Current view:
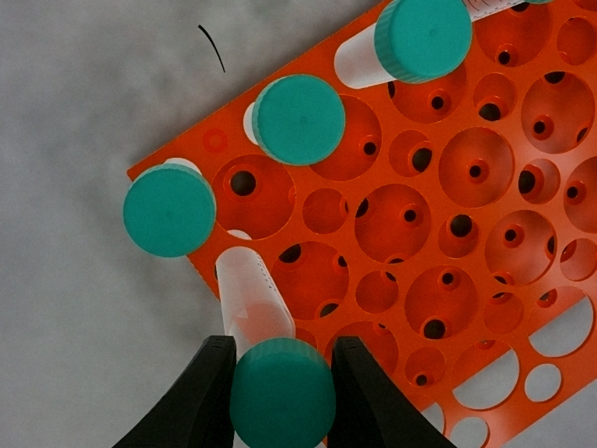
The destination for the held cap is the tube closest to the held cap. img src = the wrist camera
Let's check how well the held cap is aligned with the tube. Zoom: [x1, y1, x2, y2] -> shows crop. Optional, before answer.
[160, 228, 380, 448]
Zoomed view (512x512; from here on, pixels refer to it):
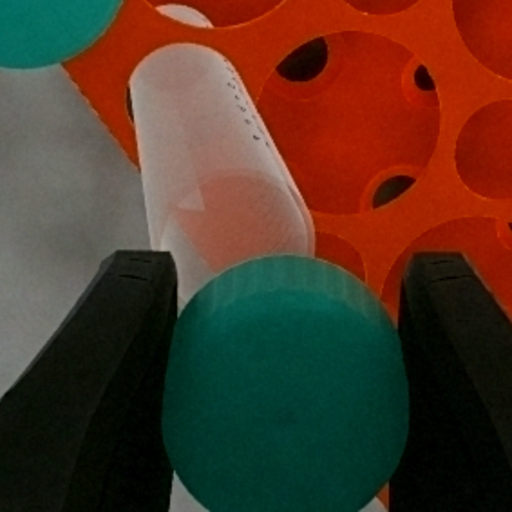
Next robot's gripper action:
Swing the held cap's tail end 5° to the right and 9° away from the viewer, pivoting on its leading end. Shift the held cap 1 mm to the left and 4 mm toward the viewer. Then guide it straight on.
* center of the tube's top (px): (235, 247)
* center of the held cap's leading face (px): (284, 372)
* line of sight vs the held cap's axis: 19°
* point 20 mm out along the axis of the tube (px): (257, 331)
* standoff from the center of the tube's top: 20 mm
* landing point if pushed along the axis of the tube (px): (257, 282)
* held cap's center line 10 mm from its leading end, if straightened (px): (301, 429)
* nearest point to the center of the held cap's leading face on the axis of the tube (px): (258, 331)
